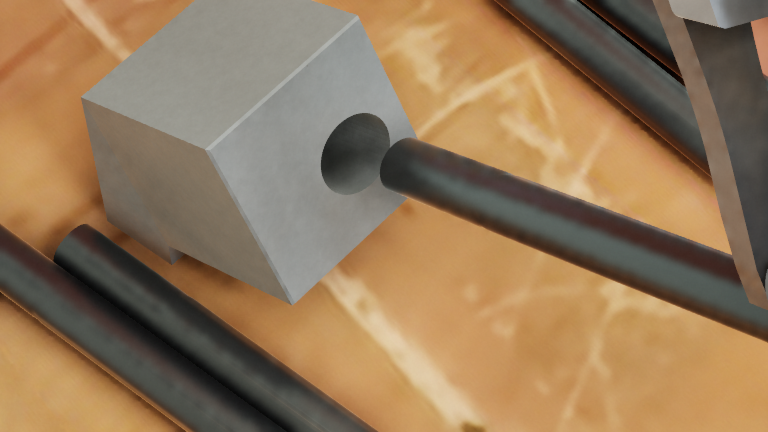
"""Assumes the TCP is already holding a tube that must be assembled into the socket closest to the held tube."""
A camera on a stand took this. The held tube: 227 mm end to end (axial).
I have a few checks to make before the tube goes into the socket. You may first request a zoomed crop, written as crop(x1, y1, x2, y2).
crop(250, 10, 550, 310)
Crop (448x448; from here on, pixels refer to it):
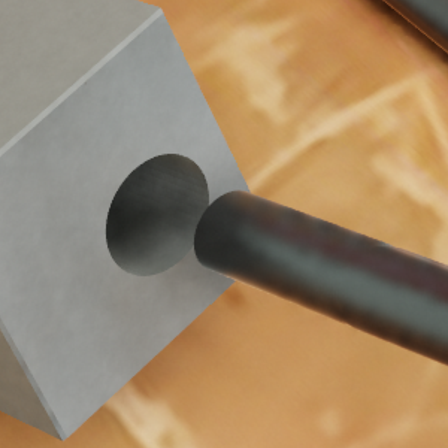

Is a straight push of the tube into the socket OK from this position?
Yes. It's lined up and straight, so guide it straight in.

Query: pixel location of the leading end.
(228, 230)

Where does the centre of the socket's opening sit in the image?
(157, 215)

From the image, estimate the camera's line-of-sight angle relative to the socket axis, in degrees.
42

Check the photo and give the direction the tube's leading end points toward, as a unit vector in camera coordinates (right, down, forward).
[-0.62, -0.26, 0.74]

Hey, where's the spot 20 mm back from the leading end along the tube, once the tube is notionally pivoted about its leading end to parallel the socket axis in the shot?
(331, 270)

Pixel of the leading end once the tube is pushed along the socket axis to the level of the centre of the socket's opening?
(168, 207)
